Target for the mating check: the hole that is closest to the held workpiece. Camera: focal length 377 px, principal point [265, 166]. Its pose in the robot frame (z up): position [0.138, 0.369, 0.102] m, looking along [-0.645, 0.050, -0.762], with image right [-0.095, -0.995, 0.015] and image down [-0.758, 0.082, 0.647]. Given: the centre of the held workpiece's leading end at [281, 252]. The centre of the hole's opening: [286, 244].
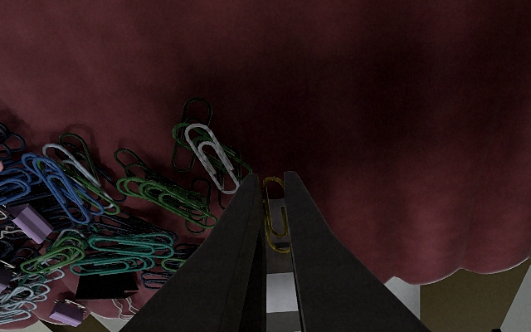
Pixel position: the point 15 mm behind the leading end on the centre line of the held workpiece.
[276, 216]
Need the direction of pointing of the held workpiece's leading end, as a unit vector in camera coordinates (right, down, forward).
[0.11, 0.81, 0.57]
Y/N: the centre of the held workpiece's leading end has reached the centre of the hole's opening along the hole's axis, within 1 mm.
Yes
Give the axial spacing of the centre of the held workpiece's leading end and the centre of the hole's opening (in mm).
0.7 mm
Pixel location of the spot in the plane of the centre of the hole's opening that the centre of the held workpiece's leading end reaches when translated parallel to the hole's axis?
[281, 253]
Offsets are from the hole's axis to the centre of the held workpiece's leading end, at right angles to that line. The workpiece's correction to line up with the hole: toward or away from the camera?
Away
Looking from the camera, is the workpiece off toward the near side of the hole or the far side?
Near side
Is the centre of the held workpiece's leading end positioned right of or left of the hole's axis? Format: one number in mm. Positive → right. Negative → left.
-1.9
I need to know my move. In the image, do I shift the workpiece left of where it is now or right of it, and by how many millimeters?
Right of it, 1.9 mm
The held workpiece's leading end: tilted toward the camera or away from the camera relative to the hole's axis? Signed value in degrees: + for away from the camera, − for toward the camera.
-5
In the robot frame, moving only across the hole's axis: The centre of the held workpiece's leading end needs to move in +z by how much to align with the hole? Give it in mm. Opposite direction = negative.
-3.3
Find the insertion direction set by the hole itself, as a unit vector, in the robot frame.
[-1.00, 0.00, 0.00]
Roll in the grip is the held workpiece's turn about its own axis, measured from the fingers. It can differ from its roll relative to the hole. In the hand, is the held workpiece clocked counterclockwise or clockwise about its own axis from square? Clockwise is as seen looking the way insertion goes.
Clockwise
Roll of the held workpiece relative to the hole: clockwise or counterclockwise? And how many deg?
Clockwise, 23°
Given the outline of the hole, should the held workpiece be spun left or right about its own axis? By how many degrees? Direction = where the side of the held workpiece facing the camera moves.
Right, 23°
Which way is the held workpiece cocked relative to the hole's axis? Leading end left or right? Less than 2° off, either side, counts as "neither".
neither
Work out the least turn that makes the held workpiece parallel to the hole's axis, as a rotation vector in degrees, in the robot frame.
[0, -5, -1]
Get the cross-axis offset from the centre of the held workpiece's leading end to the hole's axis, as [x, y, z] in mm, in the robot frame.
[0.0, -1.8, -3.3]
